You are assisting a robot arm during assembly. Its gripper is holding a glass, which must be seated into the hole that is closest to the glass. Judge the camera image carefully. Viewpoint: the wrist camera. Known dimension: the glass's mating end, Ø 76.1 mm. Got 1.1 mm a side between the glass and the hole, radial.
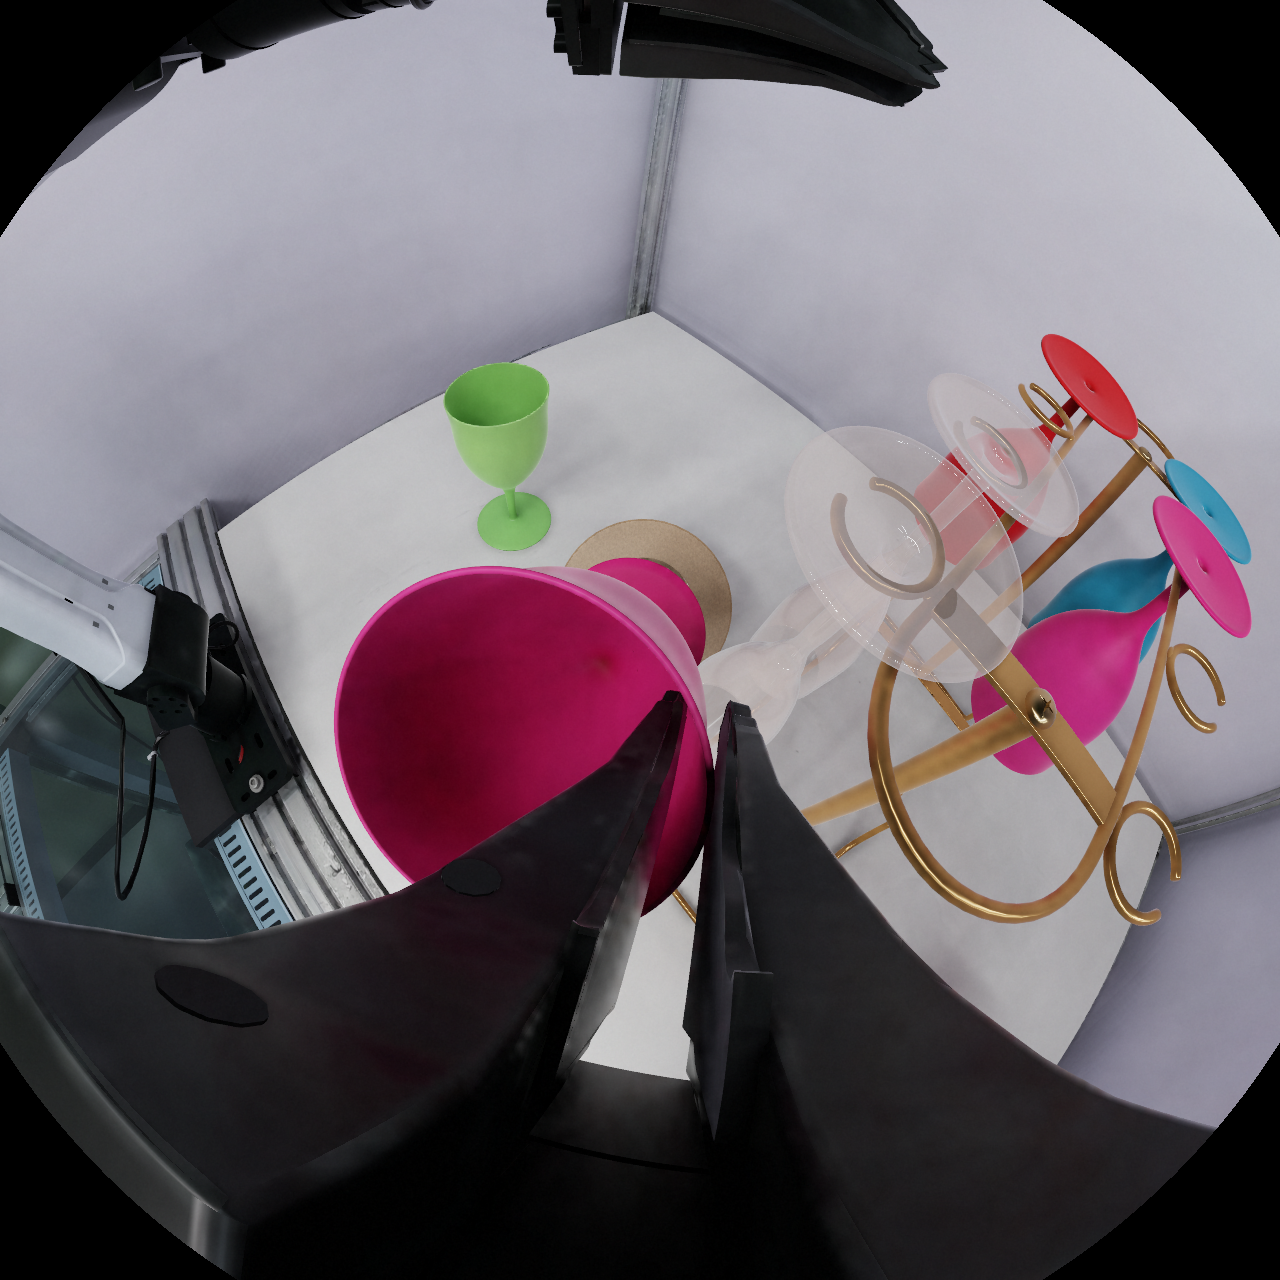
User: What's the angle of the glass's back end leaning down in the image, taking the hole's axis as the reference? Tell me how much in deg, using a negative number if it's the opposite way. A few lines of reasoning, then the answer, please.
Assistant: Leading end at (628, 634)
50 mm back along its center line: (609, 655)
If it were straight, that would be at (621, 652)
The difference has a component of 3.4 px down in the image
At about 2.44 px/mm, that's 3.4 / 2.44 = 1.4 mm
Its back end leans asin(1.4 / 50) = 2° that way, so its leading end points up in the image
So: 2
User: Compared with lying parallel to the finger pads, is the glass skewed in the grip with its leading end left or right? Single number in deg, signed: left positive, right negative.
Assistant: 2
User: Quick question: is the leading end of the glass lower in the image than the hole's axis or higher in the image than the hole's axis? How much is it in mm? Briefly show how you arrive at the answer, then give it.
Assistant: Leading end at (628, 634), hole at (642, 608)
Gap along the axis ≈ 142.4 mm
Pushed straight in, it lands at (640, 607)
Its miss has a component of 1.0 px up in the image
Scale that way ≈ 1.3 px/mm
Offset = 1.0 / 1.3 = 0.8 mm
So: 0.8 mm higher
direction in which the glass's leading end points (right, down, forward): [0.14, -0.18, 0.97]
